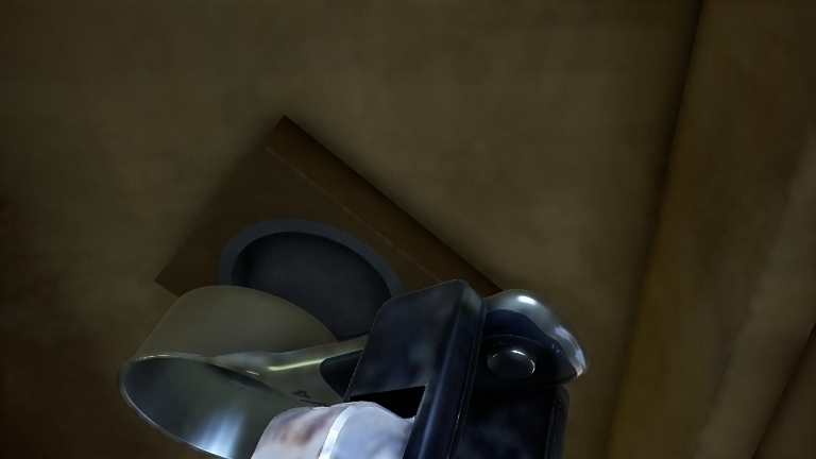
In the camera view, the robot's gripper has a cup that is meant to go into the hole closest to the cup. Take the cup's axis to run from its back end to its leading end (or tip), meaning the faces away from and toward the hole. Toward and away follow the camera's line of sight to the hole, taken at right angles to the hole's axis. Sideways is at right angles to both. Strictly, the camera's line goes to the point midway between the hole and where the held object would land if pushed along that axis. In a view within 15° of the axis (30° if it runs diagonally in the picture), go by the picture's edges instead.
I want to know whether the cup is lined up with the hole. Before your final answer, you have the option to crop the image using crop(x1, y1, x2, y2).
crop(50, 69, 440, 459)
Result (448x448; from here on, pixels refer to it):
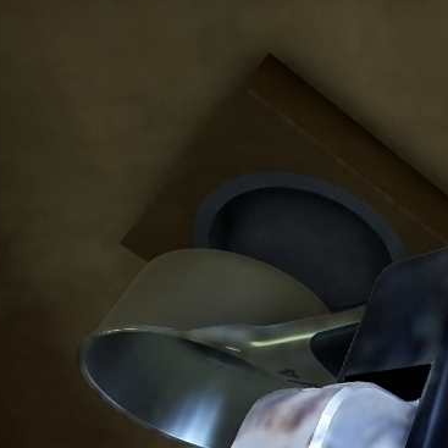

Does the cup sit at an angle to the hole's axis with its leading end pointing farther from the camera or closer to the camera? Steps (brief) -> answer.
If it were straight, the cup would be seen about 53° from end-on
It's seen about 61° from end-on
Its back end leans 61 - 53 = 8° farther from the camera, so its leading end points closer to the camera
So: Closer

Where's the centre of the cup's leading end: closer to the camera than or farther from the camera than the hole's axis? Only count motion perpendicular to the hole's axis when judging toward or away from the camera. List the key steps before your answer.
Leading end at [242, 313], hole at [300, 264]
Gap along the axis ≈ 27.1 mm
Pushed straight in, it lands at [277, 244]
Its miss has a component of 8.7 px closer to the camera
Scale that way ≈ 2.34 px/mm
Offset = 8.7 / 2.34 = 3.7 mm
So: Closer
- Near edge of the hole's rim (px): [333, 199]
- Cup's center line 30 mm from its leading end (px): [192, 421]
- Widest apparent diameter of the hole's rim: 194 px
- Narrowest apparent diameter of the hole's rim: 132 px
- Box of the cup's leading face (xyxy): [143, 244, 341, 369]
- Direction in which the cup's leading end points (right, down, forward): [0.20, -0.69, 0.70]
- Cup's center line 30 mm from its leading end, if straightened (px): [191, 412]
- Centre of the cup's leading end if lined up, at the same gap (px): [269, 334]
